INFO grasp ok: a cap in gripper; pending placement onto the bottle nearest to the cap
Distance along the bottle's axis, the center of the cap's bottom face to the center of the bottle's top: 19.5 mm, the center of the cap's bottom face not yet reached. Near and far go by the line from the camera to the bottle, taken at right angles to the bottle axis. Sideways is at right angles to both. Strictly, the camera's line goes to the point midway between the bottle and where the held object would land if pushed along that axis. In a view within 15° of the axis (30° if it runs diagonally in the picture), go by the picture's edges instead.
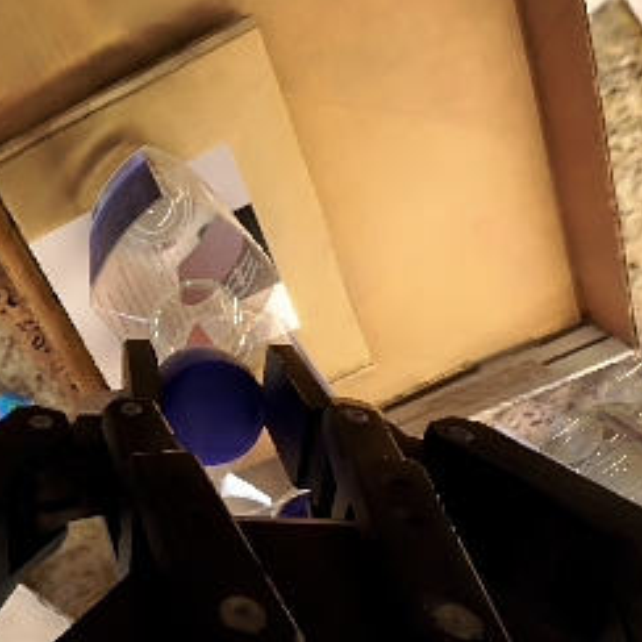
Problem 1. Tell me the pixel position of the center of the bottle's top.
(205, 347)

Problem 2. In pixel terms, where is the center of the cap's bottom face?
(199, 393)

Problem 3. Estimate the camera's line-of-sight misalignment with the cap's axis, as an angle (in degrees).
18°

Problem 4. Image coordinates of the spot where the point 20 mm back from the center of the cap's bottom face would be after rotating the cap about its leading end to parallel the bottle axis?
(211, 432)

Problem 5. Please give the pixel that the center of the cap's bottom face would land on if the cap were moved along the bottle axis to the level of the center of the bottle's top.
(189, 362)

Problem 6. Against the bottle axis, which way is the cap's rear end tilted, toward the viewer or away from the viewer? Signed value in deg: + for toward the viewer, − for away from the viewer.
16

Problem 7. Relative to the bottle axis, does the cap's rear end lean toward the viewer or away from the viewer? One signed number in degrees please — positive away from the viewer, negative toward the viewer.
-16

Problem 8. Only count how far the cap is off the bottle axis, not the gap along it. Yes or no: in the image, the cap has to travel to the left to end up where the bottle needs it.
No

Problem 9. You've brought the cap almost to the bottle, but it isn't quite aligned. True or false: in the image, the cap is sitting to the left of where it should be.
True

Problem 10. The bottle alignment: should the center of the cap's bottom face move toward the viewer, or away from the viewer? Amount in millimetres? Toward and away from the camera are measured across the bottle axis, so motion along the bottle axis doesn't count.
toward, 3.2 mm
